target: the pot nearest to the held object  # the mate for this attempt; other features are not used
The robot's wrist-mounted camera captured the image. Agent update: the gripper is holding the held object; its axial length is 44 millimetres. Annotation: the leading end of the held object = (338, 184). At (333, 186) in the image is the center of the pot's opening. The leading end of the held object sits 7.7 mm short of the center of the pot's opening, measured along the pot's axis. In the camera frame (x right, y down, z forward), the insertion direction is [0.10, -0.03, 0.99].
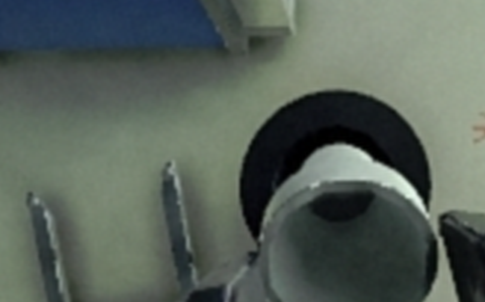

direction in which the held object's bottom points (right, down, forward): [0.02, -0.49, 0.87]
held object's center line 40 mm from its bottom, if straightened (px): (329, 151)
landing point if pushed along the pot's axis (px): (339, 188)

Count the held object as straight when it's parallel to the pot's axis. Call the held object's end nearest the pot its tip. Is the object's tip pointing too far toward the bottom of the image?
No

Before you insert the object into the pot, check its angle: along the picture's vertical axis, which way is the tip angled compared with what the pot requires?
Up

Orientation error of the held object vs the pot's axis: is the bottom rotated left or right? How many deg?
left, 4.3°
